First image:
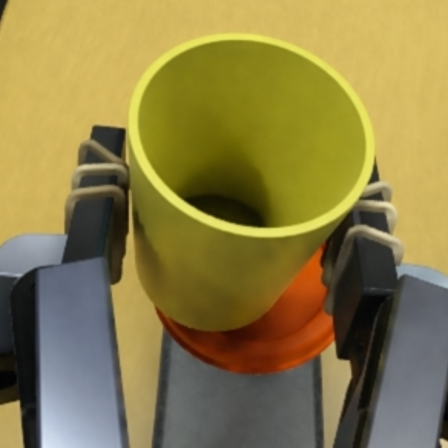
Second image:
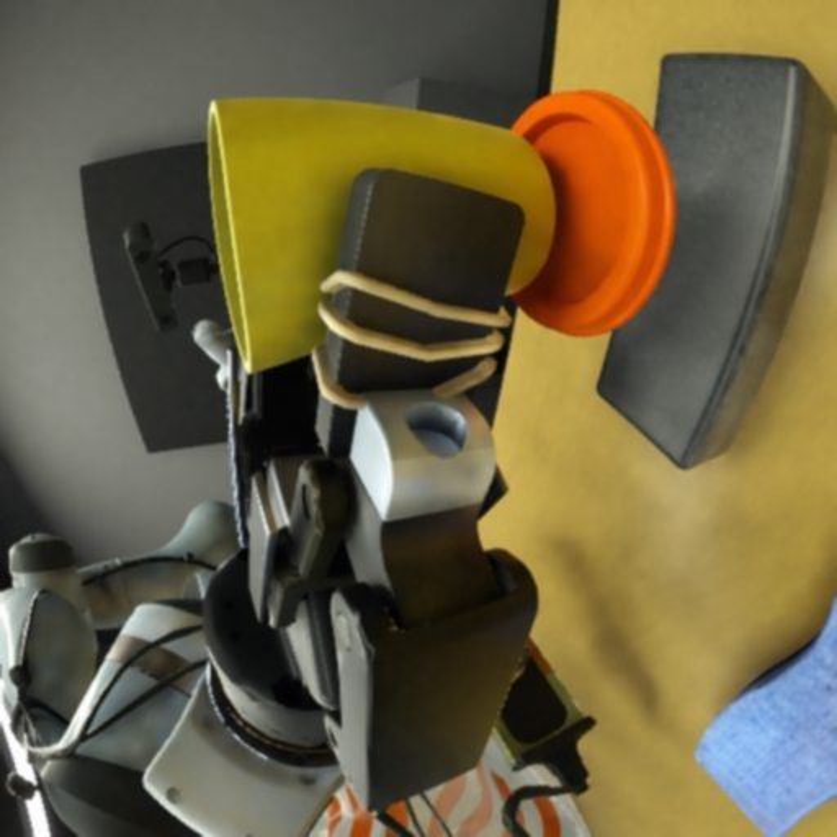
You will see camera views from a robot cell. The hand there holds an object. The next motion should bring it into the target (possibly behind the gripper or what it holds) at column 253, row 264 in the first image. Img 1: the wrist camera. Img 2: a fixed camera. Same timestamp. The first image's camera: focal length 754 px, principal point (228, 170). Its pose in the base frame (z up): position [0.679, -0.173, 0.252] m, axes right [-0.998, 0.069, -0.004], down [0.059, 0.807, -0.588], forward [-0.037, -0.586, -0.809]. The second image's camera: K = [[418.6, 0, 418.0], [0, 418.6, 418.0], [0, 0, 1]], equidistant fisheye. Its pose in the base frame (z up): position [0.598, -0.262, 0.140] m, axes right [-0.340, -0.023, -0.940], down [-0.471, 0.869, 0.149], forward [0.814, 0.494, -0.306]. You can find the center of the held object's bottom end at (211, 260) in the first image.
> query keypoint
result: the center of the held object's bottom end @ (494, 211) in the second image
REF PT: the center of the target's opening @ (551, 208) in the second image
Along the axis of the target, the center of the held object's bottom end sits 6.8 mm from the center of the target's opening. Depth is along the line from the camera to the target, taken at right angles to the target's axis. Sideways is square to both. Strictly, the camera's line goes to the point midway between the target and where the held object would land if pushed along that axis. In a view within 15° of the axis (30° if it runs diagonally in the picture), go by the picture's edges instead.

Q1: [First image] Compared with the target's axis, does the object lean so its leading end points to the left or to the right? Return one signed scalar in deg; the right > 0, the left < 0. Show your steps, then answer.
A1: Leading end at (211, 260)
50 mm back along its center line: (250, 137)
If it were straight, that would be at (204, 126)
The difference has a component of 45.6 px to the right
At about 5.43 px/mm, that's 45.6 / 5.43 = 8.4 mm
Its back end leans asin(8.4 / 50) = 10° that way, so its leading end points to the left
Final answer: -10

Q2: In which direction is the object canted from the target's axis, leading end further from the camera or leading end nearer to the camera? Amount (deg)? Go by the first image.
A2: further, 2°

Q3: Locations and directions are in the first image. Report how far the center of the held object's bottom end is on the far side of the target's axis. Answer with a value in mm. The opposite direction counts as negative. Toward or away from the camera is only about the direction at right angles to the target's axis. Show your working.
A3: The first image: leading end at (211, 260), target at (253, 264)
The second image: leading end at (494, 211), target at (551, 208)
Let g be the gap along the axis, d the offset away from the first image's camera, and s the offset to the right in the first image
s ≈ -10.4 mm
In the first image it looks 0.5 mm out along the axis: 0.48 g + 0.87 d + 0.05 s = 0.5
In the second image it looks 11.8 mm out along the axis: 0.8 g - 0.04 d - 0.6 s = 11.8
Solving: g = 6.8 mm, d = -2.6 mm
Final answer: -2.6

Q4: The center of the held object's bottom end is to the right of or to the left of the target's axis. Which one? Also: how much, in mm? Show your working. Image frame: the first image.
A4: Leading end at (211, 260), target at (253, 264)
Gap along the axis ≈ 6.8 mm
Pushed straight in, it lands at (211, 273)
Its miss has a component of 42.2 px to the left
Scale that way ≈ 4.06 px/mm
Offset = 42.2 / 4.06 = 10.4 mm
Final answer: left, 10.4 mm
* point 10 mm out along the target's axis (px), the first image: (254, 243)
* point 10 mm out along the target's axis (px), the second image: (507, 204)
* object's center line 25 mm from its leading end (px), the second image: (384, 215)
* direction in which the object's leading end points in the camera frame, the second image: [0.87, -0.27, 0.41]
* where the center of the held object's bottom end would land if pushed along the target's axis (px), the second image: (521, 214)

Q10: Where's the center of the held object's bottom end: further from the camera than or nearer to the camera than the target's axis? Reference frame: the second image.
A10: further

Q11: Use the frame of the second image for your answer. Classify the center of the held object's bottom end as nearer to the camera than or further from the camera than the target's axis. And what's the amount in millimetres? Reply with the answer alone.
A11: further, 10.6 mm
